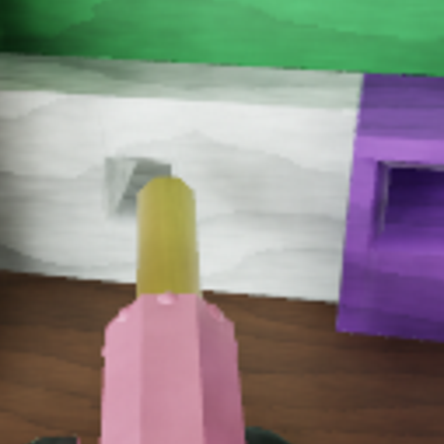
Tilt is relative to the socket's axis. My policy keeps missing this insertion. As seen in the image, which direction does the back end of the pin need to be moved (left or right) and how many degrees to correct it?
Left, 10 degrees

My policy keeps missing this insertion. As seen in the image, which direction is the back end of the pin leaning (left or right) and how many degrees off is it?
Right, 10 degrees

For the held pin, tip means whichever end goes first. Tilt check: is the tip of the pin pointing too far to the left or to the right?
left

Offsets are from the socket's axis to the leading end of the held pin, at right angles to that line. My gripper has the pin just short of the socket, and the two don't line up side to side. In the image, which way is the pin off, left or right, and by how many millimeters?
Right, 2.5 mm

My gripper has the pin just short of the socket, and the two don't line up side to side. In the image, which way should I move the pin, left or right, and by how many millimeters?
Left, 2.5 mm

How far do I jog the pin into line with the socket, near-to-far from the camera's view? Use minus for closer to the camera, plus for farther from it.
+6.8 mm

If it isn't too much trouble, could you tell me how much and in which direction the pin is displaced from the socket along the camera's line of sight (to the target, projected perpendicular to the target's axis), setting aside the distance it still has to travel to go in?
6.8 mm toward the camera

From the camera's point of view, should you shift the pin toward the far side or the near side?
The far side

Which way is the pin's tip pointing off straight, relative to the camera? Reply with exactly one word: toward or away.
away
